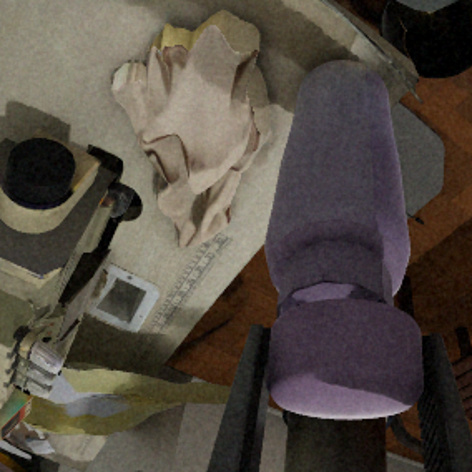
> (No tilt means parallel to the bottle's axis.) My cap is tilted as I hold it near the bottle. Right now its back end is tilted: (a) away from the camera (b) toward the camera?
a

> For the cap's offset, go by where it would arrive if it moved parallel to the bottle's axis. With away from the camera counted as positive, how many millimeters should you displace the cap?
12.9 mm

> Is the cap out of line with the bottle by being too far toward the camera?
Yes

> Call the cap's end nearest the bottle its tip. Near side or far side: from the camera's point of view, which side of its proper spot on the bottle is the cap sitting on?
Near side

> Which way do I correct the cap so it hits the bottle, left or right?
left

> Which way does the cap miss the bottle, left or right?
right
